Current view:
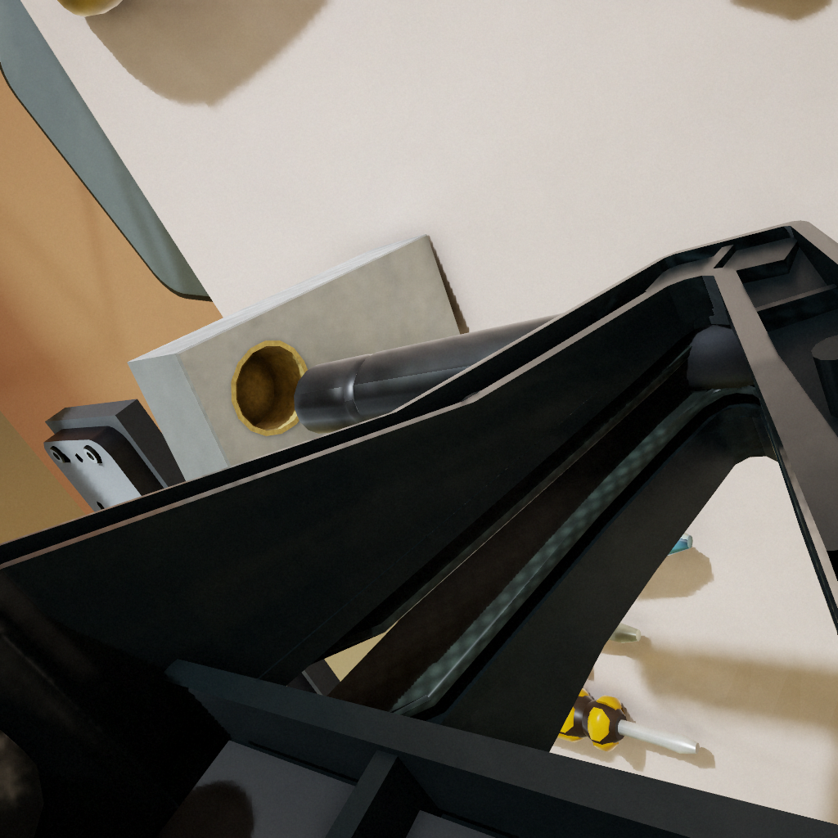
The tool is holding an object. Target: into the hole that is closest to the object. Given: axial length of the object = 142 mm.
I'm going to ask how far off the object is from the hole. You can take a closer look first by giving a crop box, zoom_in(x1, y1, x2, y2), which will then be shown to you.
zoom_in(50, 230, 500, 680)
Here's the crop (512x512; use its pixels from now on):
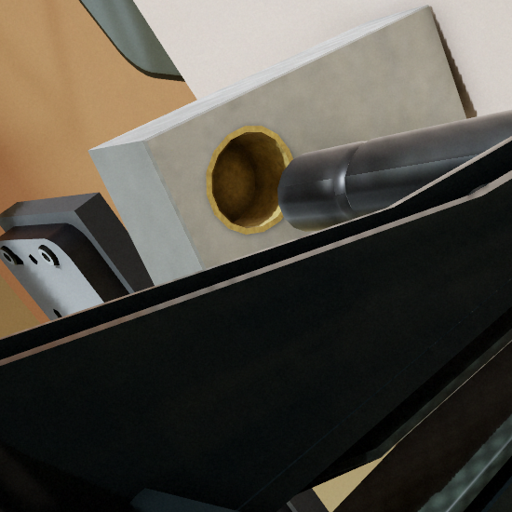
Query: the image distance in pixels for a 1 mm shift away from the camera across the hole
5.2
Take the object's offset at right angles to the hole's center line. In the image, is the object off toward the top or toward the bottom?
Bottom
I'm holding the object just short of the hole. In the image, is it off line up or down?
down
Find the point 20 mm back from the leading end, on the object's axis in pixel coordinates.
(413, 176)
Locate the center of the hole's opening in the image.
(253, 180)
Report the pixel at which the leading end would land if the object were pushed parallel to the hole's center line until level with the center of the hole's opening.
(209, 200)
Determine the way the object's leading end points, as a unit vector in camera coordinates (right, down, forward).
[-0.72, 0.08, 0.69]
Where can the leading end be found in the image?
(305, 193)
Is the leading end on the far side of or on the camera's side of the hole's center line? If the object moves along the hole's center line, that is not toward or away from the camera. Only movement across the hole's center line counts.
Camera's side
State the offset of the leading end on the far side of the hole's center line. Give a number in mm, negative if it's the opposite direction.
-8
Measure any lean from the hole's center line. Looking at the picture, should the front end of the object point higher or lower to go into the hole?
higher
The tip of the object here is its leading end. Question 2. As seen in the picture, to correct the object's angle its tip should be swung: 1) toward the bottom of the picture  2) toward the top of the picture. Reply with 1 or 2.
2
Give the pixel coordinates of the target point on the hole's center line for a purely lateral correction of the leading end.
(350, 170)
